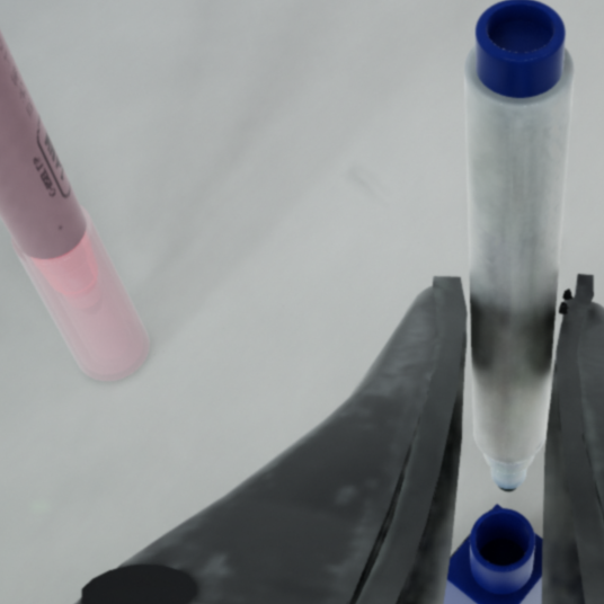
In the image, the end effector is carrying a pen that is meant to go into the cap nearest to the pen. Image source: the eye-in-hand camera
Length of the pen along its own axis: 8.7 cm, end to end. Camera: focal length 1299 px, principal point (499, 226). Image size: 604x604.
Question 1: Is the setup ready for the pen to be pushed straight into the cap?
No. Swing the pen's back end 4° toward the camera, pivoting on its leading end. Move the pen 6 mm toward the camera. Then slide it straight in.
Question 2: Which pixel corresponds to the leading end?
(508, 484)
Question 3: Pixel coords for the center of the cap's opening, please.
(502, 538)
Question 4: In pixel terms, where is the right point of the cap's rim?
(529, 539)
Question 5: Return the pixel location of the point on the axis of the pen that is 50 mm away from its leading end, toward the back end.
(513, 277)
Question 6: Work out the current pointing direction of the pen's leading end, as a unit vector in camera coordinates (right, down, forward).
[-0.01, 0.60, 0.80]
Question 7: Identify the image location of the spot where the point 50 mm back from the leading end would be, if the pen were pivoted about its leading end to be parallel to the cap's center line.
(515, 304)
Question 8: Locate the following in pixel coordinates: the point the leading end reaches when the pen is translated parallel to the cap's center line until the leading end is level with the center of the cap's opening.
(507, 497)
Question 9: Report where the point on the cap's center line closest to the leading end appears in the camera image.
(502, 527)
